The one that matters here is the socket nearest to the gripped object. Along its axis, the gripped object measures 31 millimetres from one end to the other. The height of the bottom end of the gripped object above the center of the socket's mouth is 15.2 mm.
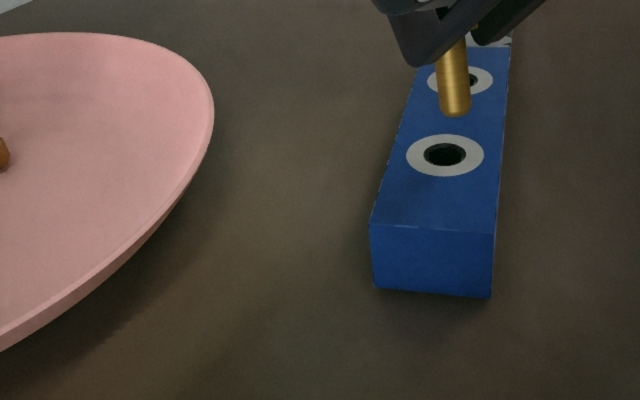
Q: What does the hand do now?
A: Tilt the gripped object's top 6° to the right and 11° toward the viewer, pivoting on its leading end. Shift the gripped object 3.1 mm to the left and 4.1 mm away from the viewer. Then push it straight in.

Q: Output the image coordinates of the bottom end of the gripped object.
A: (456, 113)

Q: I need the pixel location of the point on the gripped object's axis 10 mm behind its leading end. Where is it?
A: (452, 75)

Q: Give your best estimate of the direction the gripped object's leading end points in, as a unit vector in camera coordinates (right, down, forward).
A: [0.19, 0.89, 0.42]

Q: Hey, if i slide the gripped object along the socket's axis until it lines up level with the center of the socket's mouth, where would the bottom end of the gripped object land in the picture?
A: (455, 162)
